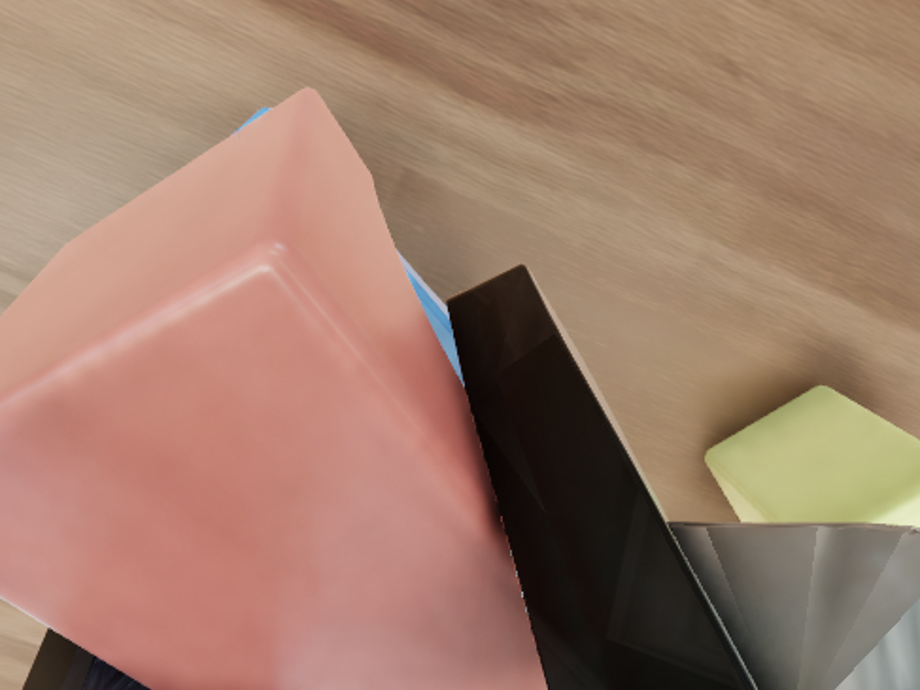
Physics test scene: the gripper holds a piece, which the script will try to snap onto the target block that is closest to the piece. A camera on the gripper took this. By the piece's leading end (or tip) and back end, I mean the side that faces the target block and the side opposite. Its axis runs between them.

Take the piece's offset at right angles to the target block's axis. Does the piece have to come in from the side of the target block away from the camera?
No

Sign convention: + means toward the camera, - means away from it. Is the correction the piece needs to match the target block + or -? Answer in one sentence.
The correction is -.

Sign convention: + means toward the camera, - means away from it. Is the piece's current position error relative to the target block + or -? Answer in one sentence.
The error is +.

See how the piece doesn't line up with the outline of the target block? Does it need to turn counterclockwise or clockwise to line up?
counterclockwise

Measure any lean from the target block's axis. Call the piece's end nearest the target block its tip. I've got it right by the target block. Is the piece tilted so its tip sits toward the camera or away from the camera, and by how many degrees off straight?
Tip toward the camera, 15°

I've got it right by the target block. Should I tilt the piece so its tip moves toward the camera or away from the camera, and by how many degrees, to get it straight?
Tip away from the camera, 15°

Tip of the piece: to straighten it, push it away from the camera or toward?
Away

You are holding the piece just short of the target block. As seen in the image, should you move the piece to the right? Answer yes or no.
No

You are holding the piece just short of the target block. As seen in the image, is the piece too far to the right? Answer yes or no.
Yes

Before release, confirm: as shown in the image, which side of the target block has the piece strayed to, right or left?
Right
